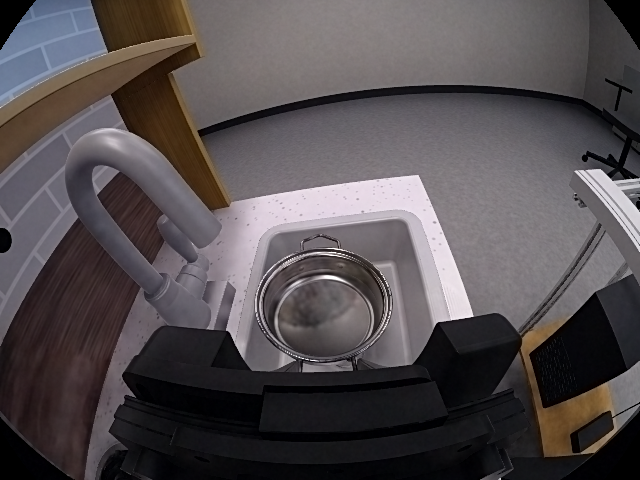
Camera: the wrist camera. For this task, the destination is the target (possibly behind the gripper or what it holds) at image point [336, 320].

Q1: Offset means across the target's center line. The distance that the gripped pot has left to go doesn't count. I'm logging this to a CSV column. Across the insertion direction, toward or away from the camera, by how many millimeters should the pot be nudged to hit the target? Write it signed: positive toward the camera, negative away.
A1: 2.8
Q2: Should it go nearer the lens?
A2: Yes
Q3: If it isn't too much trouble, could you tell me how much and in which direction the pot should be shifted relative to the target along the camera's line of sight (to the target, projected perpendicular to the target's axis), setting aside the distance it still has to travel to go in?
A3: 2.8 mm toward the camera
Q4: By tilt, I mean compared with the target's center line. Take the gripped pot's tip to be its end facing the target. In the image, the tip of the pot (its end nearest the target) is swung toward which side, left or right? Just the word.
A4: left
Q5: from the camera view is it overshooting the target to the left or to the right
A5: to the left
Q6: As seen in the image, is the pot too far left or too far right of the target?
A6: Too far left
